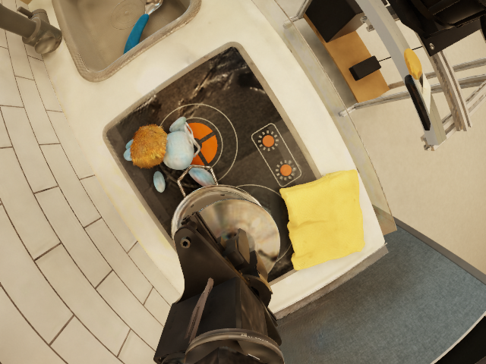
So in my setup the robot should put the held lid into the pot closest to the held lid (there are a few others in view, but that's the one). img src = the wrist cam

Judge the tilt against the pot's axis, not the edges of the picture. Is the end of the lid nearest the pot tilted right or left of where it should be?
left

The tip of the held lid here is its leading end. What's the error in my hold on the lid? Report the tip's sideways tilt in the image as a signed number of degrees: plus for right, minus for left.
-10°

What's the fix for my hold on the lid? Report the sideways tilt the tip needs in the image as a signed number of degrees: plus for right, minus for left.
10°

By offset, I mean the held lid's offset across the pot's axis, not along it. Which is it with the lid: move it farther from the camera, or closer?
Move it farther from the camera, 8.2 mm.

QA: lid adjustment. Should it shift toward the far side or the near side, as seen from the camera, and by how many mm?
Far side, 8.2 mm

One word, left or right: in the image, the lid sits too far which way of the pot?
right

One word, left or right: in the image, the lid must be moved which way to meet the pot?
left

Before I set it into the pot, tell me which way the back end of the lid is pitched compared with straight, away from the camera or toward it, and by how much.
Toward the camera by 7°

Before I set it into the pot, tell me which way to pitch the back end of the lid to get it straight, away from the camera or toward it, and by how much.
Away from the camera by 7°
